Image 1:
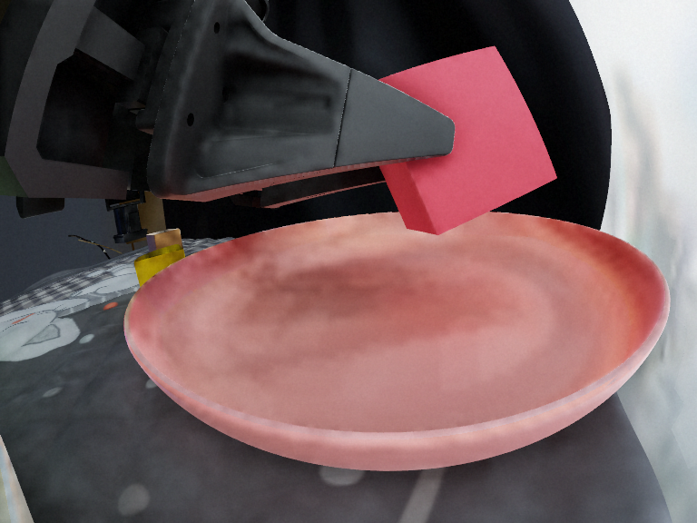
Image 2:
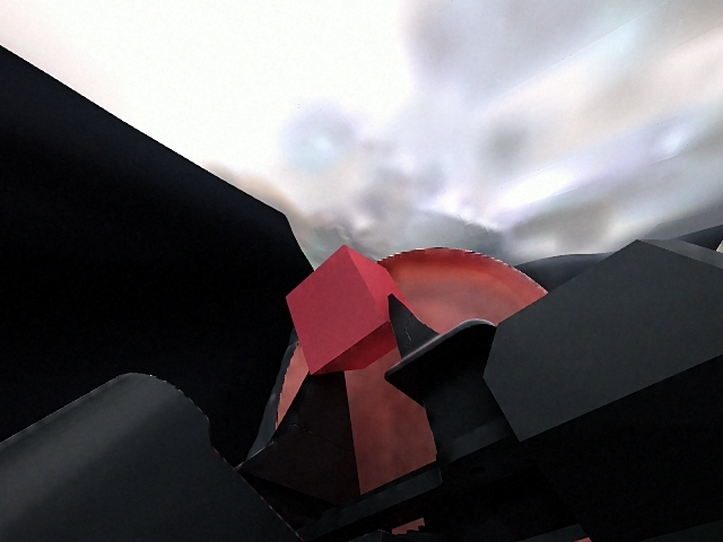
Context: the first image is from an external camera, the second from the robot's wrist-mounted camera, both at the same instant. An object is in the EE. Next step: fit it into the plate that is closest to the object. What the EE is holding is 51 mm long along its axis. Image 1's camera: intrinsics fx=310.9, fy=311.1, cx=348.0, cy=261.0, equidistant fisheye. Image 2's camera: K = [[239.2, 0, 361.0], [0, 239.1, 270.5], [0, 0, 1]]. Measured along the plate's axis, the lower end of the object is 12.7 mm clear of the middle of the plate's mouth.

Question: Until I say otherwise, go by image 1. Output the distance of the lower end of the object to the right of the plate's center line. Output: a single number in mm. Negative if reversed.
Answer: 32.7

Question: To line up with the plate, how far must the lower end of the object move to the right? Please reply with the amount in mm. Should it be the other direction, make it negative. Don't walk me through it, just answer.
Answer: -32.7

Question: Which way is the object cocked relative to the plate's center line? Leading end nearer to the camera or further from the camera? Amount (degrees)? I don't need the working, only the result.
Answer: nearer, 1°

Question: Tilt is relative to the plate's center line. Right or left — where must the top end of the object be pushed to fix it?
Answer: It must be pushed to the right.

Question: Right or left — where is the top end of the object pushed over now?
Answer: It is pushed over to the left.
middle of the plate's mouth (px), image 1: (393, 241)
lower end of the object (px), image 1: (474, 206)
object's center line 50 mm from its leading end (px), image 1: (419, 90)
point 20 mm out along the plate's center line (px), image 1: (390, 191)
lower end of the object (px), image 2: (375, 317)
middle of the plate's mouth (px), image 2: (389, 370)
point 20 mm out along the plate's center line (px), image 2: (373, 360)
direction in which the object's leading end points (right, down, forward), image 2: [0.53, 0.25, 0.81]
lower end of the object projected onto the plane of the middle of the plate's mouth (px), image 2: (384, 324)
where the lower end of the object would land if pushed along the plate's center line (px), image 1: (475, 238)

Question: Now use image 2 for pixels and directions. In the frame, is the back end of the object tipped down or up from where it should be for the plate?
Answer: down

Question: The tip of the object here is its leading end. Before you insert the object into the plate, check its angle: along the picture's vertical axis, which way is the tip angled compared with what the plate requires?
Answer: Up

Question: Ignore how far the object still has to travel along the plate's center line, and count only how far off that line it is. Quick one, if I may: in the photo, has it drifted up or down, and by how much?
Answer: Up, 22.2 mm

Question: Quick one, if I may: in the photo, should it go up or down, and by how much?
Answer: Down, 22.2 mm
